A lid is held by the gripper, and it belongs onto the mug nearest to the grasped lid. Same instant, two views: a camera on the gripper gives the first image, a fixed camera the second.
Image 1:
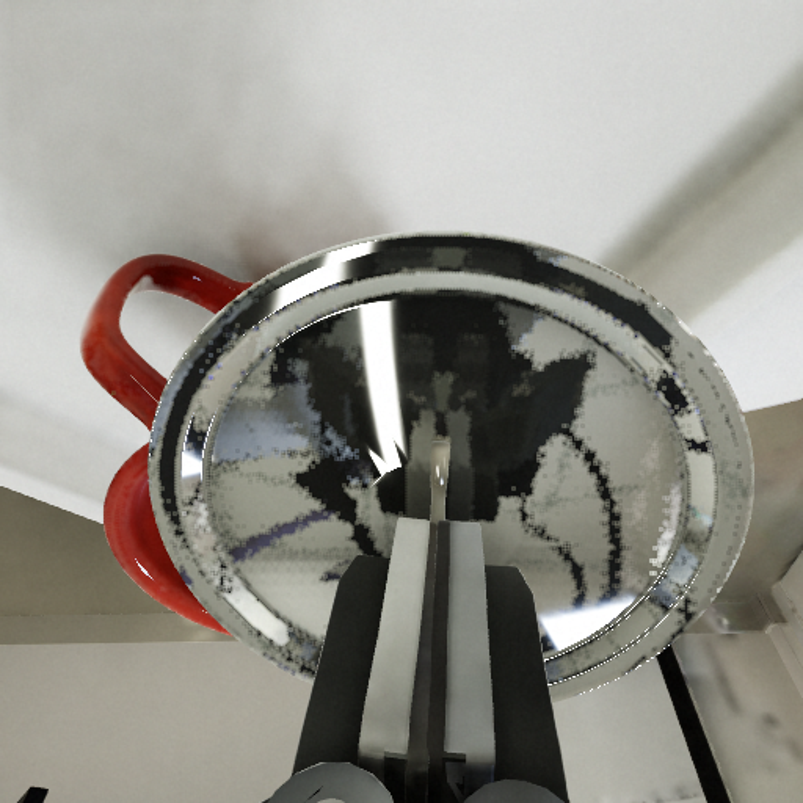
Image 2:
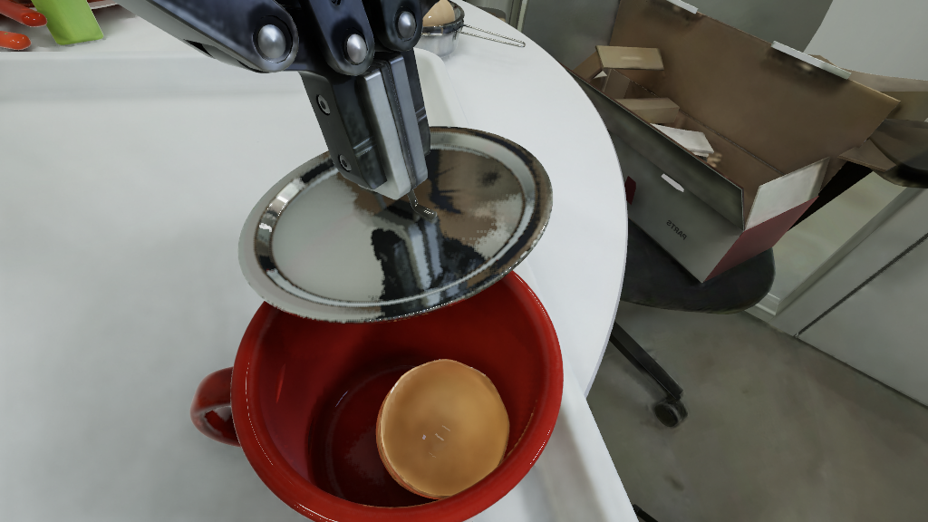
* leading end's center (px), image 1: (436, 518)
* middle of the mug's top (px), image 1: (306, 562)
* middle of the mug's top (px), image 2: (406, 345)
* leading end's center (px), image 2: (399, 209)
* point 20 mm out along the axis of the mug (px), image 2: (404, 304)
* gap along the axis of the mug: 12 mm
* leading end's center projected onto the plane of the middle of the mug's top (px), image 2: (400, 235)
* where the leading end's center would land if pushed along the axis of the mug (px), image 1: (434, 467)
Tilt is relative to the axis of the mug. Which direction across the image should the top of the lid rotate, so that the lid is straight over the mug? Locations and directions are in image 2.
Right
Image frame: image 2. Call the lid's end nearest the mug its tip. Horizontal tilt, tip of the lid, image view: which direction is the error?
Right
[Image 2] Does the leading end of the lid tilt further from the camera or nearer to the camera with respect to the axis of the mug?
nearer
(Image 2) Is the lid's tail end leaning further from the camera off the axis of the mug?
yes
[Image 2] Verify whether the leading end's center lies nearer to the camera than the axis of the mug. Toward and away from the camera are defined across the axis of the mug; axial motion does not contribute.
no
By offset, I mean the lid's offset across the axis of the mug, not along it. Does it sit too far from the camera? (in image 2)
Yes.
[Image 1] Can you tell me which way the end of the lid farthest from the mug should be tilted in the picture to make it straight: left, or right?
Right
